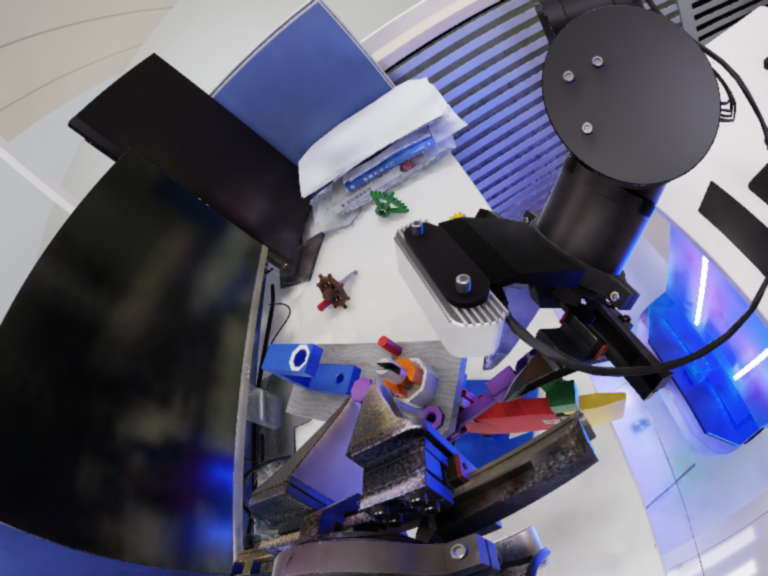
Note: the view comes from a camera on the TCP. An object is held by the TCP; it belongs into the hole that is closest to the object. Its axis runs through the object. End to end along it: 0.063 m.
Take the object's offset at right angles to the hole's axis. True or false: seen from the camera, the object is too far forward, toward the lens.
True
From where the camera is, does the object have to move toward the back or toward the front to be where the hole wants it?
back
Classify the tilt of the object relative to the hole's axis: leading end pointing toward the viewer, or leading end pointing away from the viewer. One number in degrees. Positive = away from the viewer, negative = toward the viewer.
1
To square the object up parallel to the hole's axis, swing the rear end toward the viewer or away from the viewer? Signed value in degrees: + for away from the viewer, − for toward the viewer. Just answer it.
1
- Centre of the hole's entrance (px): (430, 417)
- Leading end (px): (419, 415)
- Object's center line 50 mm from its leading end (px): (375, 396)
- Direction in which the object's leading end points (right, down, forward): [0.57, 0.49, 0.66]
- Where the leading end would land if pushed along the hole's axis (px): (431, 420)
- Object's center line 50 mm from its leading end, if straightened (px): (374, 394)
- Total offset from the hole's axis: 2.1 mm
